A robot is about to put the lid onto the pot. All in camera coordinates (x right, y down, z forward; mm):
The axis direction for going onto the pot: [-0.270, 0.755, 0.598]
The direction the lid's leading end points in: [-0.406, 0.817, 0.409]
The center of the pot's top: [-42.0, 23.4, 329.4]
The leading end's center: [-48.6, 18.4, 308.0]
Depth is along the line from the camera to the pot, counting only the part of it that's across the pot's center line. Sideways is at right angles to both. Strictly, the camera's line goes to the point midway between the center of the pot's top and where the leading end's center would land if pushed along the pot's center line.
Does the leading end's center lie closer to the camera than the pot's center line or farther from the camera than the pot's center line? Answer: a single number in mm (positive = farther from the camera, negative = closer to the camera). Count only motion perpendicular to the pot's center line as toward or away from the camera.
-14.3

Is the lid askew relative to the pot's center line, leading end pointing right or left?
left

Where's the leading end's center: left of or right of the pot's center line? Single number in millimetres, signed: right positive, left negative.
-10.2

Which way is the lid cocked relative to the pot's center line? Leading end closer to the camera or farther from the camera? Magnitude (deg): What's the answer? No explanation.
11° closer
